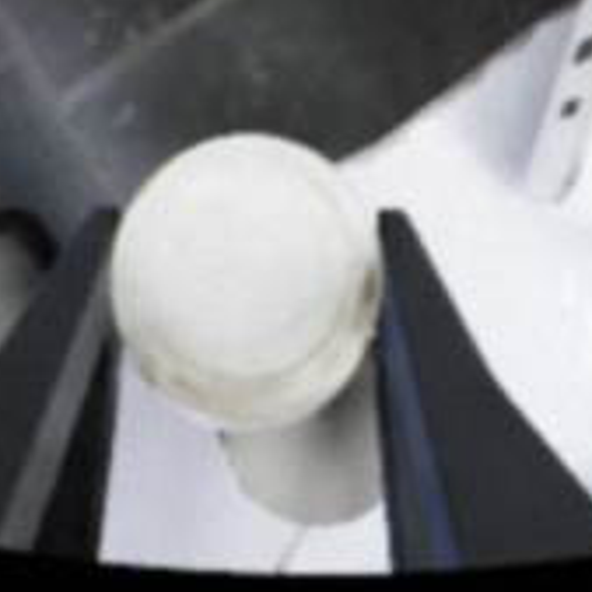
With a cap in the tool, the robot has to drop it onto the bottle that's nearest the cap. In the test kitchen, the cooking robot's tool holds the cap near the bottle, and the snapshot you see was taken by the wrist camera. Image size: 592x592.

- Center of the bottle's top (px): [320, 421]
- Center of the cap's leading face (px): [248, 291]
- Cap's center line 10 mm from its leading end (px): [245, 274]
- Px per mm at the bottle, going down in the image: 8.5
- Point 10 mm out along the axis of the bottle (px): [323, 437]
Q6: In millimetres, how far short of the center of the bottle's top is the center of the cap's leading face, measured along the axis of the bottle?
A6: Can't tell exactly from nearly end-on: about 3 to 19 mm. A look from the side would settle it.
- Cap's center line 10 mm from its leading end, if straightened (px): [246, 298]
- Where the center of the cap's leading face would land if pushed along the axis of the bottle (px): [249, 288]
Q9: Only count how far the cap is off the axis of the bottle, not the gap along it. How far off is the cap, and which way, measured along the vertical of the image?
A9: 16.0 mm toward the top
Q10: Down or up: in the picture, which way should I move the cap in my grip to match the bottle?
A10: down
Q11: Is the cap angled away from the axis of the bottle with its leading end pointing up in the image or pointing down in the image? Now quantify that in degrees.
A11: 15 deg down
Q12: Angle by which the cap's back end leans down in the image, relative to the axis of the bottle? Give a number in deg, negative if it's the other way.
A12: -15
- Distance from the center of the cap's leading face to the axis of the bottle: 18.3 mm
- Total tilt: 15 deg
